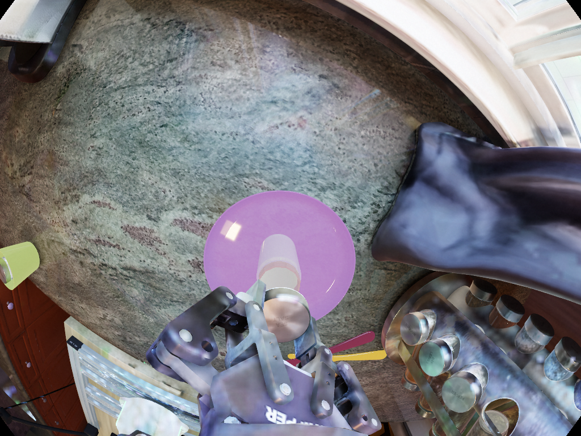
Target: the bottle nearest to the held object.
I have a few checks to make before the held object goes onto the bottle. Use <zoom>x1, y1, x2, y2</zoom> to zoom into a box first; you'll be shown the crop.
<zoom>220, 240, 320, 340</zoom>
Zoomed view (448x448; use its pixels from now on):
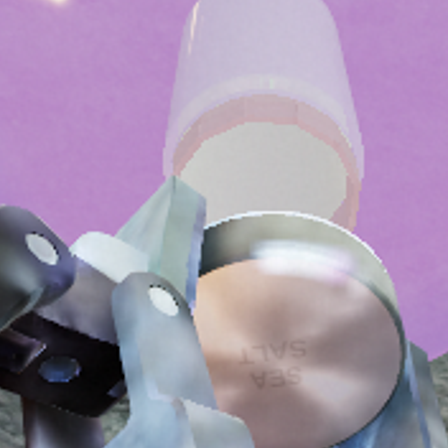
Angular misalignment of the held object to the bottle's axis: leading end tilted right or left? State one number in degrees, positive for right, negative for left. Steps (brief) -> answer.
Leading end at [270, 318]
10 mm back along its center line: [273, 351]
If it were straight, that would be at [272, 352]
The difference has a component of 1.1 px right
At about 5.96 px/mm, that's 1.1 / 5.96 = 0.2 mm
Its tail end leans asin(0.2 / 10) = 1° that way, so its leading end points left
=> -1
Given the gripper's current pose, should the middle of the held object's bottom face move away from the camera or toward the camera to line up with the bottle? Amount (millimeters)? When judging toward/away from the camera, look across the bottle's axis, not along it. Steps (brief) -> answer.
Leading end at [270, 318], bottle at [264, 201]
Gap along the axis ≈ 32.1 mm
Pushed straight on, it lands at [267, 227]
Its miss has a component of 26.7 px away from the camera
Scale that way ≈ 4.26 px/mm
Offset = 26.7 / 4.26 = 6.3 mm
=> toward, 6.3 mm
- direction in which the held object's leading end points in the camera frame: [-0.08, -0.21, 0.97]
